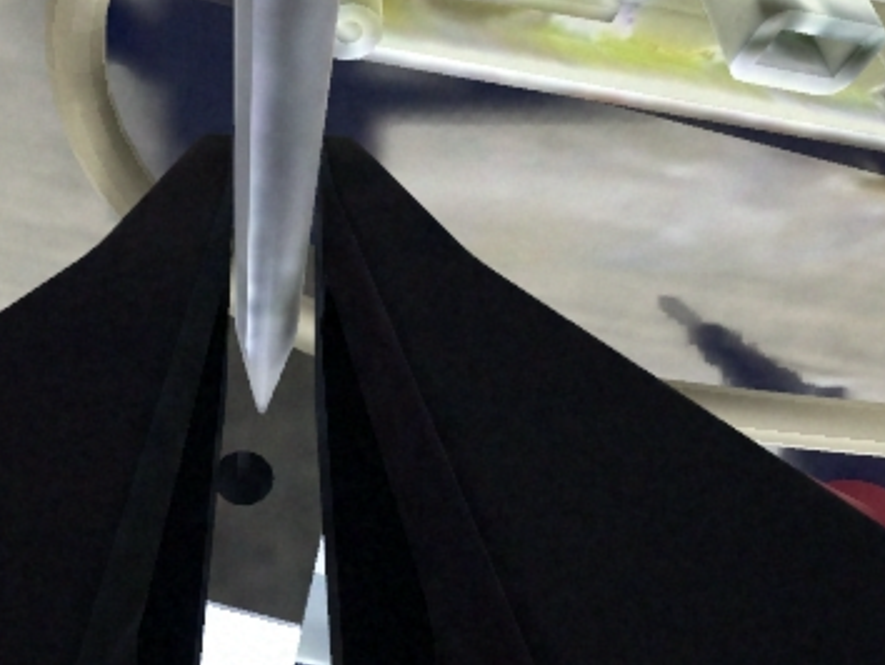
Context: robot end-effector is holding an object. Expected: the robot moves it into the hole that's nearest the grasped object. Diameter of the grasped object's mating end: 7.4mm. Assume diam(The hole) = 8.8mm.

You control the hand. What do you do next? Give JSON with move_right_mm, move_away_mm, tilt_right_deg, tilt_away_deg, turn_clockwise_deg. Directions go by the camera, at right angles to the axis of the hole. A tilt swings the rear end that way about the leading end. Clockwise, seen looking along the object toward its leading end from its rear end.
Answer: {"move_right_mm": -1.9, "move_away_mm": -2.8, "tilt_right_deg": 0, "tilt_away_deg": 1, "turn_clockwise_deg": 0}
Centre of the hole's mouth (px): (243, 477)
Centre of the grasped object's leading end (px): (261, 410)
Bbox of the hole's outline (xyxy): [213, 450, 274, 505]
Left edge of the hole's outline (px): (213, 475)
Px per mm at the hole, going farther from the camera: 6.3
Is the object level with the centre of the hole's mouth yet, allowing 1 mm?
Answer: No
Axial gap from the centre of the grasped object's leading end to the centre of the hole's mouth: 15 mm
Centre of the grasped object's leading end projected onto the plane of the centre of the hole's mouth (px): (257, 461)
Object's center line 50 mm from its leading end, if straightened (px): (281, 135)
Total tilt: 1°
